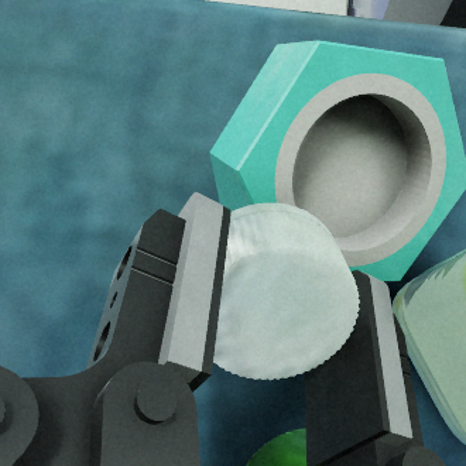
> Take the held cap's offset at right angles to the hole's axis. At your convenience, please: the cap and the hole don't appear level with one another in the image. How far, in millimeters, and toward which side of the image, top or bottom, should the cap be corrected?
Toward the top, 17 mm
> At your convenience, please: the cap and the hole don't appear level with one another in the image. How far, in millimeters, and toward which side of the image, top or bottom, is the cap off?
Toward the bottom, 17 mm
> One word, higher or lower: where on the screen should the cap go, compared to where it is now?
higher
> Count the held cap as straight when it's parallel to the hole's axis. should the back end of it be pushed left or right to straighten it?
right
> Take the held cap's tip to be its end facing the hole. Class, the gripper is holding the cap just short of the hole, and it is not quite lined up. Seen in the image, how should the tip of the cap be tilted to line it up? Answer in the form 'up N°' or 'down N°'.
down 11°
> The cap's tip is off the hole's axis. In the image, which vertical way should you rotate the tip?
Down
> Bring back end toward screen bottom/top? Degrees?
Toward screen top, 11°
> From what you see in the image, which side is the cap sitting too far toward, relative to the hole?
The left
